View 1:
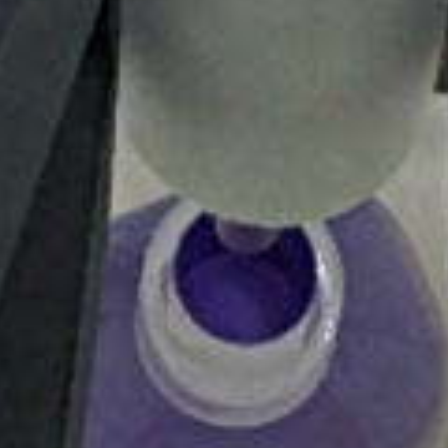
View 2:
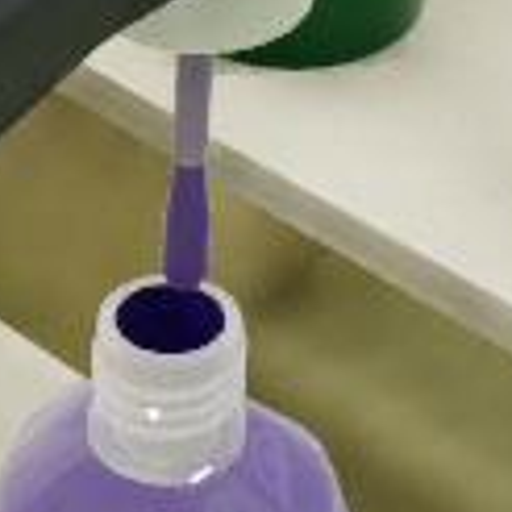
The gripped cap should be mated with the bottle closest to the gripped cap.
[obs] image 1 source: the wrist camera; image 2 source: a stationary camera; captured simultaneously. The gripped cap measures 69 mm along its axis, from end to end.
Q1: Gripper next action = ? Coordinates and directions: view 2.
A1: It's lined up and straight, so push it straight in.
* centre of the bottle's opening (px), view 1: (245, 269)
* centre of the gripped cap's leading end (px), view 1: (246, 229)
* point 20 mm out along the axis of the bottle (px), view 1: (265, 173)
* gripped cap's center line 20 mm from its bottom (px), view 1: (263, 118)
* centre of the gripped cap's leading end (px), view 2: (184, 281)
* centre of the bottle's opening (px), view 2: (170, 317)
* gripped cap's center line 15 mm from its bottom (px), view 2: (191, 131)
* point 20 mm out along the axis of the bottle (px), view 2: (176, 121)
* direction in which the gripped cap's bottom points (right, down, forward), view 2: [0.06, 0.74, 0.67]
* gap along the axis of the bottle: 2.8 mm
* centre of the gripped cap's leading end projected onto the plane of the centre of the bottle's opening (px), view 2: (183, 306)
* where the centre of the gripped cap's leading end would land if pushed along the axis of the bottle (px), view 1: (243, 241)
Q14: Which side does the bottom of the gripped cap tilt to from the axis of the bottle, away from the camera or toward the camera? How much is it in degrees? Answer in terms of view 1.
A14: toward, 1 degree
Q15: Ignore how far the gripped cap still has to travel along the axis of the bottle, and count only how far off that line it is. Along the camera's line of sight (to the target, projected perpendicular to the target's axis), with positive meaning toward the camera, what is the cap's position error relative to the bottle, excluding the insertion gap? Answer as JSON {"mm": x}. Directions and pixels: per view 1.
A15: {"mm": -1.7}
